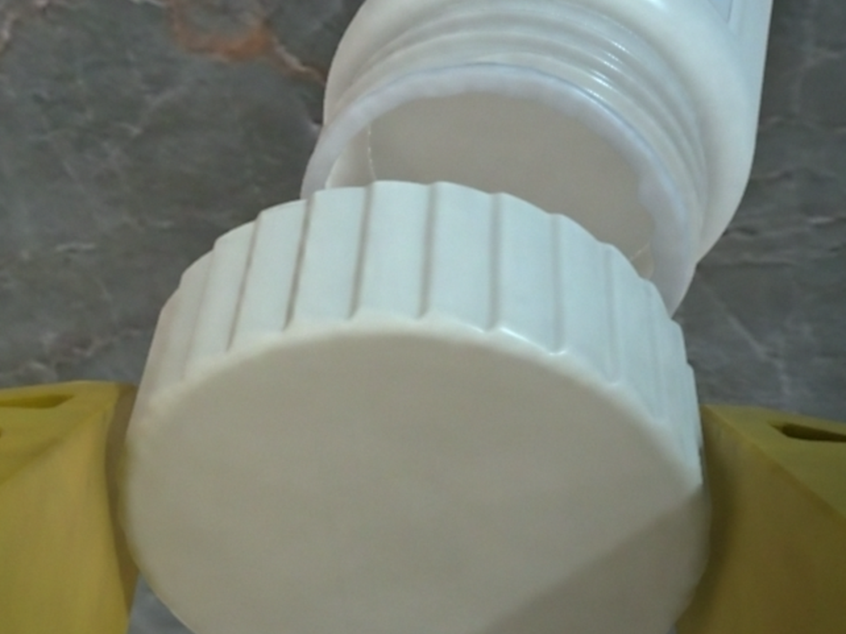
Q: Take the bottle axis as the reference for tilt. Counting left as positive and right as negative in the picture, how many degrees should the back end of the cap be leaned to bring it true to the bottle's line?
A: 11°

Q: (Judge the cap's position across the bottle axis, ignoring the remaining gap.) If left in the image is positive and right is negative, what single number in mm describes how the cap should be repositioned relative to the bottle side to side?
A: -0.8 mm
